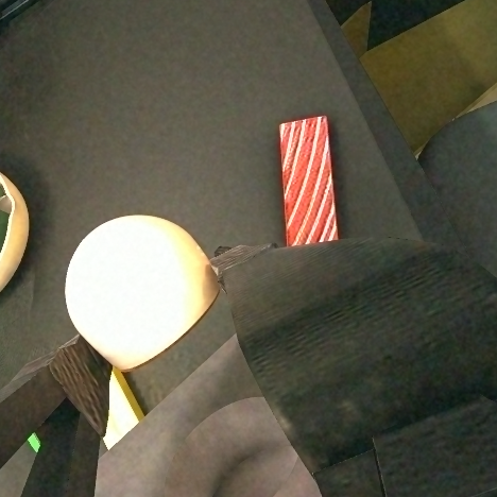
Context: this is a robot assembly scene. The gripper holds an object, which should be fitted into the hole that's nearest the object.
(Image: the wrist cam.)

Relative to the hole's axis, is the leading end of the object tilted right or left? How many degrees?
Right, 5.5°
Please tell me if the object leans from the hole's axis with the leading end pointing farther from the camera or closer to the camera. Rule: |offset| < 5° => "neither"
neither
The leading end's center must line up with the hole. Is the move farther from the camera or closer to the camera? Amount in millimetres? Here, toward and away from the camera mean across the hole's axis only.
Closer, 6.4 mm
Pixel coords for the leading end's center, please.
[169, 322]
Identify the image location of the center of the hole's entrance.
[229, 453]
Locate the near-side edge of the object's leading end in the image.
[183, 339]
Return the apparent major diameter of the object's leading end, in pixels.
139 px
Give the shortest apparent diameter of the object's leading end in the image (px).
38 px
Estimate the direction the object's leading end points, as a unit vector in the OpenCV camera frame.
[0.63, 0.77, 0.11]
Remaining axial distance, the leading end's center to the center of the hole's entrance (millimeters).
36.5 mm
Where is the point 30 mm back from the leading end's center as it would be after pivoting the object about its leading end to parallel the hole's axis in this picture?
[106, 230]
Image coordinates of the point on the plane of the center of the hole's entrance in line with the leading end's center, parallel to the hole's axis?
[240, 426]
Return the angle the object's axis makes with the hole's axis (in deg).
5.7°
